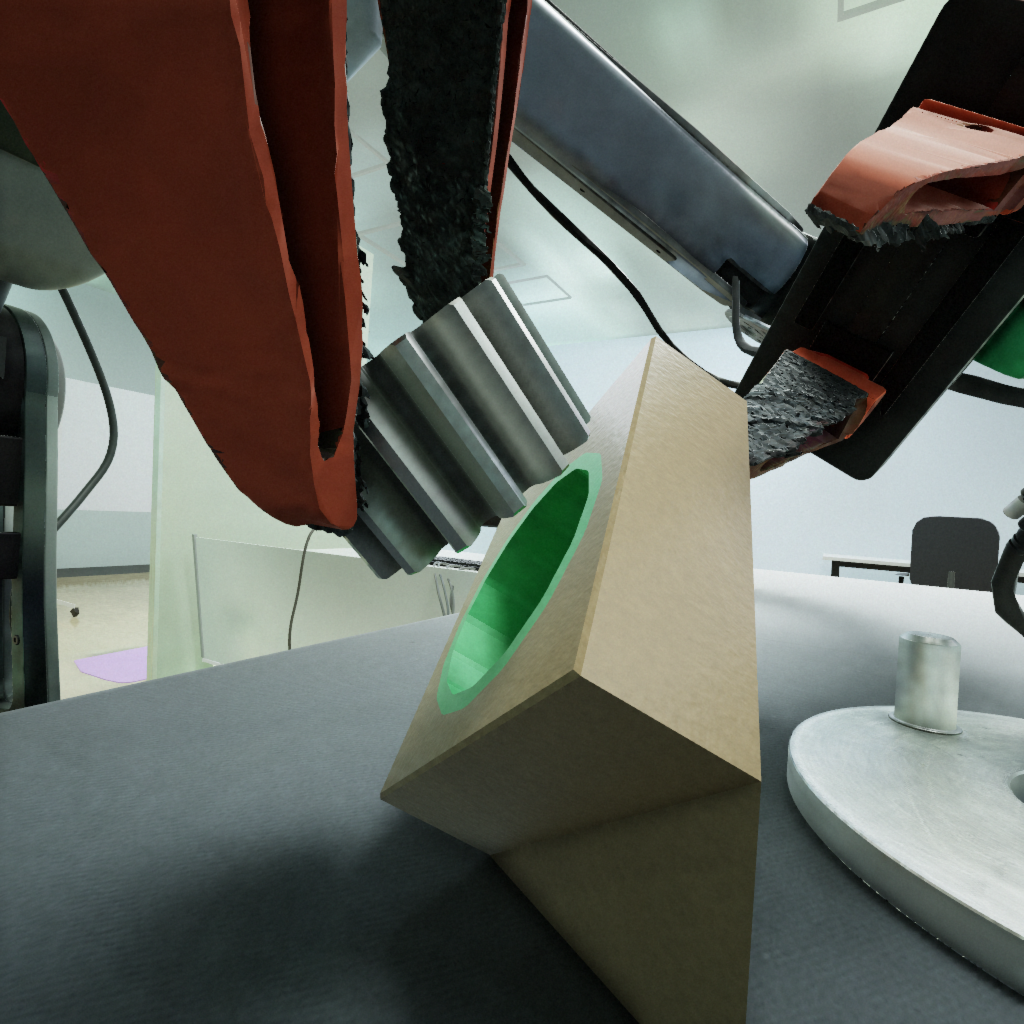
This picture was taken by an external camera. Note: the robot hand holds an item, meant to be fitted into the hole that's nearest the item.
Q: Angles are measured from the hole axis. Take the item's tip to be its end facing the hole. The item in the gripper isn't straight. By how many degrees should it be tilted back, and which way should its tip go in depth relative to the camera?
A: 11.4°, tip toward the camera

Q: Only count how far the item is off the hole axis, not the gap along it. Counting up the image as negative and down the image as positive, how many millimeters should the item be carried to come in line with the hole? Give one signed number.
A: +9 mm

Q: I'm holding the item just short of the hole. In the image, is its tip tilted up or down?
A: Down

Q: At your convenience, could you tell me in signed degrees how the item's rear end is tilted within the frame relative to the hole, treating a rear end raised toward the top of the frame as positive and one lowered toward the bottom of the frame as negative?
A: +20.8°

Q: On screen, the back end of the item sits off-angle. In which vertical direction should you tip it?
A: Down

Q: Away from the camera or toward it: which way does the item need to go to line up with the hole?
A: away
